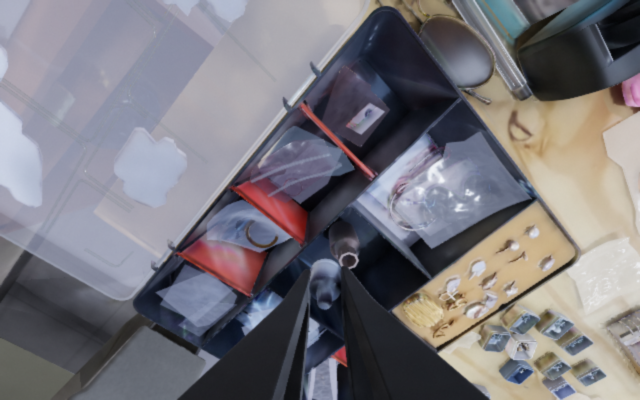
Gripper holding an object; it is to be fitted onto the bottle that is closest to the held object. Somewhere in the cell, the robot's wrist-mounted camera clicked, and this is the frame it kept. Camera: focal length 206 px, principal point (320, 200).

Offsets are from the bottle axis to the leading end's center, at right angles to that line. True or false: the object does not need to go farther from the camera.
False

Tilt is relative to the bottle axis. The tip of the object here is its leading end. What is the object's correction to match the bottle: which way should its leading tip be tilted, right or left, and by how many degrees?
Left, 3 degrees

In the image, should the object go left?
No
